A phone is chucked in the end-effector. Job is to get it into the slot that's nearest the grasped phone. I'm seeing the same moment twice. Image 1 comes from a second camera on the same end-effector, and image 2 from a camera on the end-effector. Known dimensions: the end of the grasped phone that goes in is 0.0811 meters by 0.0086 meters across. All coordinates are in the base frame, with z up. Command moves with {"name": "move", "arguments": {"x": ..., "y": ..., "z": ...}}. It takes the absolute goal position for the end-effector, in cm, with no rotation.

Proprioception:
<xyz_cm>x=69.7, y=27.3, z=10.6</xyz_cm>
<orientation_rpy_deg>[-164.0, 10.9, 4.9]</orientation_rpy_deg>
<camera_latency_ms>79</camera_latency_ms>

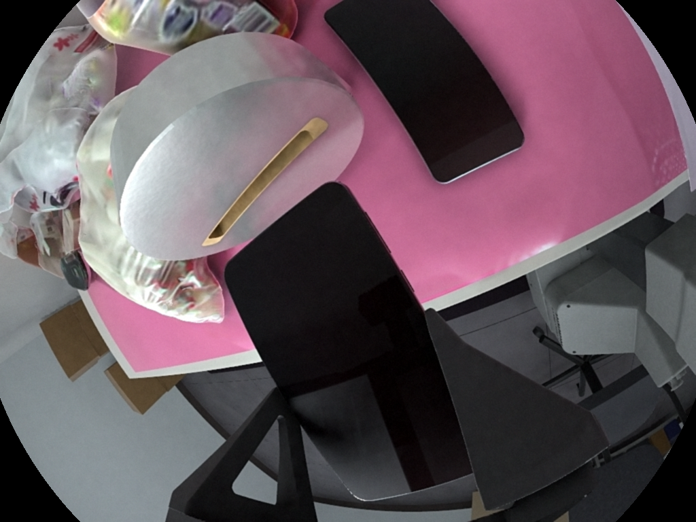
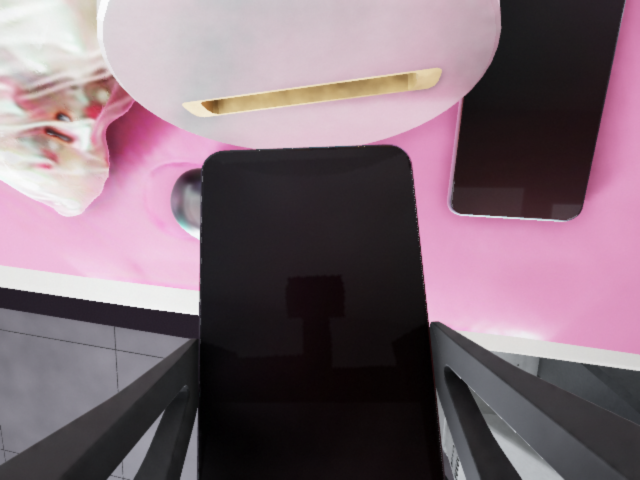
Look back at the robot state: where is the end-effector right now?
x=69.7, y=27.3, z=10.6
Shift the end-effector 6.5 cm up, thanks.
{"name": "move", "arguments": {"x": 69.7, "y": 27.3, "z": 17.1}}
